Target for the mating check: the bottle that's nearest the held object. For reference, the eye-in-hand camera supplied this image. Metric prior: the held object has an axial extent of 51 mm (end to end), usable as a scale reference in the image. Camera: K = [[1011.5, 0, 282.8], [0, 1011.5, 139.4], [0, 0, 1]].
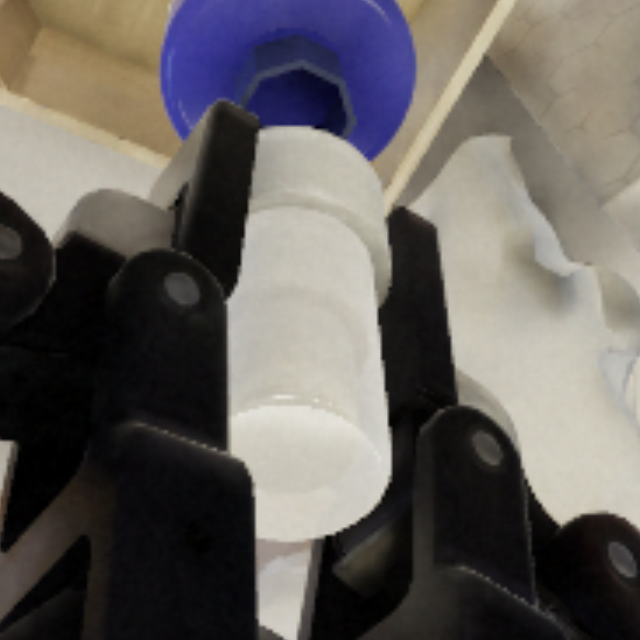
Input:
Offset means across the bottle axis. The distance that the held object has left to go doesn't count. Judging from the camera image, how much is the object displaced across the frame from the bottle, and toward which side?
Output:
3.1 mm toward the left
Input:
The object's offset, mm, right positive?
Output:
-3.1 mm
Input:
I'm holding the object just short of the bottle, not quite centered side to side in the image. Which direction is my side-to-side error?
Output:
Leftward.
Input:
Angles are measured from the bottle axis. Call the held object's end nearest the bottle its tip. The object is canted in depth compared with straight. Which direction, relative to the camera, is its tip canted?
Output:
Toward the camera
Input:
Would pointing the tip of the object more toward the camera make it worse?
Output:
Yes
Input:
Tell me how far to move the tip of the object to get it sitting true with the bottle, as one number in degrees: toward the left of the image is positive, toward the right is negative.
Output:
4°
